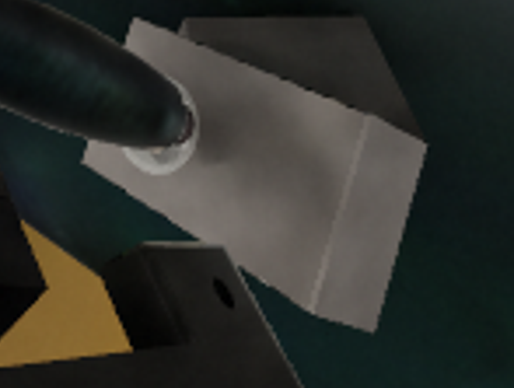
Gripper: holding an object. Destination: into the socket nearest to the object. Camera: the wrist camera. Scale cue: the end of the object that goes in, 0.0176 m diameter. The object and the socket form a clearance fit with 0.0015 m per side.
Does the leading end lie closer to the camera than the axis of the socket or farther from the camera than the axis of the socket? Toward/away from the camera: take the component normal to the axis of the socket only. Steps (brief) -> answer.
Leading end at [178, 124], socket at [155, 122]
Gap along the axis ≈ 10.6 mm
Pushed straight in, it lands at [202, 134]
Its miss has a component of 49.2 px closer to the camera
Scale that way ≈ 3.63 px/mm
Offset = 49.2 / 3.63 = 13.6 mm
So: closer
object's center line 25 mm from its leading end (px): [115, 95]
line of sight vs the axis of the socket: 35°
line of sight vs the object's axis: 35°
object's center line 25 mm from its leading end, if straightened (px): [115, 96]
